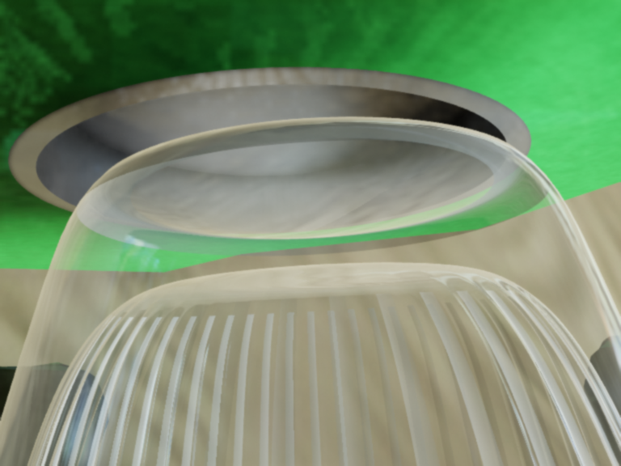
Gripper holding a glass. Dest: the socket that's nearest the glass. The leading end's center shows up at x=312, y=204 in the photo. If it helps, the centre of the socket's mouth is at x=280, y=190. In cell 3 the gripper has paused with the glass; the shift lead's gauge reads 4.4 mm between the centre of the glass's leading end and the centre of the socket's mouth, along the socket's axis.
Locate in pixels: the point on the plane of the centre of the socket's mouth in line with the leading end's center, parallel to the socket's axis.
x=310, y=172

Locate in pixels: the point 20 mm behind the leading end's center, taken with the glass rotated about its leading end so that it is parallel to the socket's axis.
x=322, y=355

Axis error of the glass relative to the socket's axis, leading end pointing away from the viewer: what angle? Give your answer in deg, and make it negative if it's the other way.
1

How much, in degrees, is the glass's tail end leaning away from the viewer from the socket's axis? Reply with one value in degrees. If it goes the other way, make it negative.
-1

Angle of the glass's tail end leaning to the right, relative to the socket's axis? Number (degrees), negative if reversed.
-1

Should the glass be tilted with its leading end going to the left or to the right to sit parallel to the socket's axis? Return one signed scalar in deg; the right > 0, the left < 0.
-1

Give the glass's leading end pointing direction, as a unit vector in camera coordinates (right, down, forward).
[-0.05, -0.98, 0.19]

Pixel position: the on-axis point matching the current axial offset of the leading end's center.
x=282, y=218

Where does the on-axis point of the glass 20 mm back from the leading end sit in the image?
x=321, y=355

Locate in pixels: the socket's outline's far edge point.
x=287, y=230

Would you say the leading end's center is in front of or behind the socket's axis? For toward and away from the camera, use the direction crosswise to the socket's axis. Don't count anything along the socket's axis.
In front

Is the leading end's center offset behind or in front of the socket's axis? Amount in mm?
8.2 mm in front

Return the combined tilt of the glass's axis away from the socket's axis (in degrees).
1
